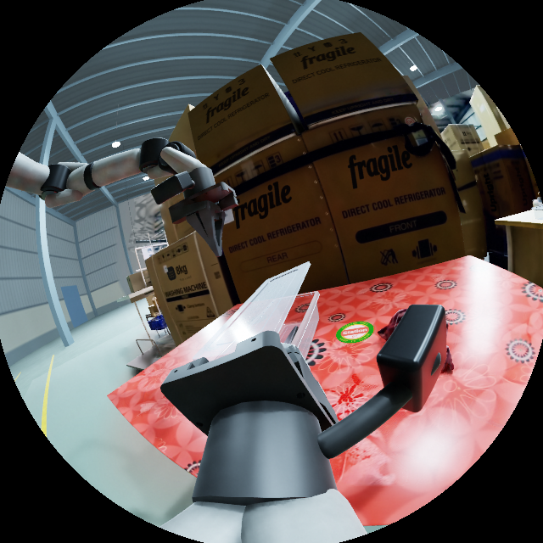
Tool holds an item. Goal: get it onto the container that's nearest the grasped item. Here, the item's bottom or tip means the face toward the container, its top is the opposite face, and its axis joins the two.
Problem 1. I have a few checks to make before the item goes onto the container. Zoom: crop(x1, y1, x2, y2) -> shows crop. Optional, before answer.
crop(110, 230, 330, 450)
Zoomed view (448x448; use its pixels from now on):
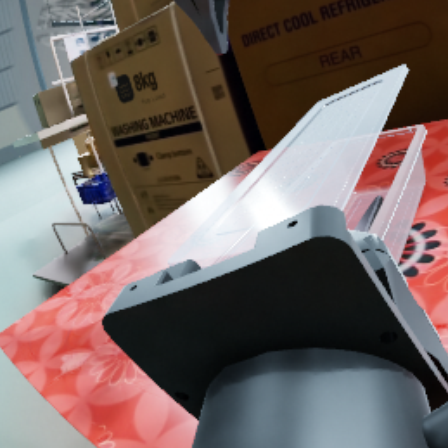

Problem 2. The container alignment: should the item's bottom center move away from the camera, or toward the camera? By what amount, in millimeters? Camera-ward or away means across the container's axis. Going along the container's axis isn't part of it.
Unclear from this view: somewhere between 12.0 mm toward and 5.0 mm away. A closer look or another angle would help.

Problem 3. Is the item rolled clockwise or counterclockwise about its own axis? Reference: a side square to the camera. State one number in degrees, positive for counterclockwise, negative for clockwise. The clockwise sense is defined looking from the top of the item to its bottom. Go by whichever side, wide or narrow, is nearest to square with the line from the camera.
-30.6

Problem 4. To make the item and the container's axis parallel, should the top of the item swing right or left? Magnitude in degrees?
10.8° right

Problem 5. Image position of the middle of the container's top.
(336, 190)

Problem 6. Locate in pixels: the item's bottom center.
(321, 146)

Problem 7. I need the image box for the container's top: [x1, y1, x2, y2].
[182, 123, 425, 307]

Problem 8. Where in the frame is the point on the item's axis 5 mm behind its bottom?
(318, 140)

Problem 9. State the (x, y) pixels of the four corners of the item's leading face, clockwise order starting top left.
(320, 106), (409, 68), (323, 250), (168, 272)

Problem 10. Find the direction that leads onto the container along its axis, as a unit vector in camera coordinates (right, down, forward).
[0.30, 0.95, 0.13]

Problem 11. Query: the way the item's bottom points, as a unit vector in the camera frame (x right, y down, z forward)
[0.47, 0.87, 0.14]

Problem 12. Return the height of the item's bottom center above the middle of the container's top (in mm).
40.8

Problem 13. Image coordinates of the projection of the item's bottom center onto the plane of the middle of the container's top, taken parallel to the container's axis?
(335, 190)

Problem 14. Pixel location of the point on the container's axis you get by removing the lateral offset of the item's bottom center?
(321, 146)
